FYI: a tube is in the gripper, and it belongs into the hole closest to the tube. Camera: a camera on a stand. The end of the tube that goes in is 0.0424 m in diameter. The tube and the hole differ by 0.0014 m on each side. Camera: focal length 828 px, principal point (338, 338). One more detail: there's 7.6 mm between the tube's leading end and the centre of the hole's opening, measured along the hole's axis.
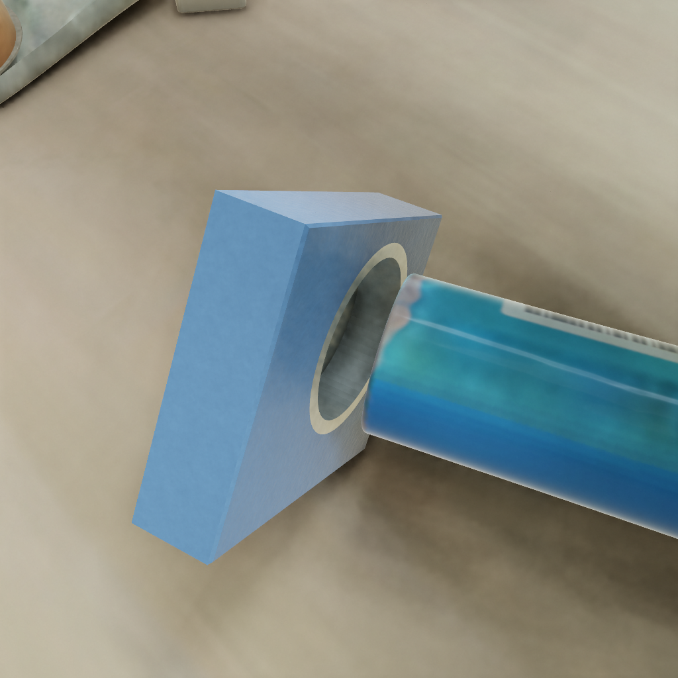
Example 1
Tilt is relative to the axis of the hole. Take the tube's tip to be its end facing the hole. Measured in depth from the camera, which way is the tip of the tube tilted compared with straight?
Toward the camera
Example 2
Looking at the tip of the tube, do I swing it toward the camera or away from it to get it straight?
Away
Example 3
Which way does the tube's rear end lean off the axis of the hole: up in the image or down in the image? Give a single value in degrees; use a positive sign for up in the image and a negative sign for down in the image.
6
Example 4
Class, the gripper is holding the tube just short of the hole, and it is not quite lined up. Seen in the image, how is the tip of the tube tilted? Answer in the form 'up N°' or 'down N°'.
down 6°
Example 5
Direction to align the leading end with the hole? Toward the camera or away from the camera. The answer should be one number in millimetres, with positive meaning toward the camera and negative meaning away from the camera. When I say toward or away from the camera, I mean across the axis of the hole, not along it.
-1.1
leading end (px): (386, 351)
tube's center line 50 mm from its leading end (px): (580, 411)
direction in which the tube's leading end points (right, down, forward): [-0.94, -0.29, 0.17]
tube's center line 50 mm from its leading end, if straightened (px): (574, 431)
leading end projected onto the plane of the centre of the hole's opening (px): (359, 341)
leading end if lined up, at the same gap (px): (387, 351)
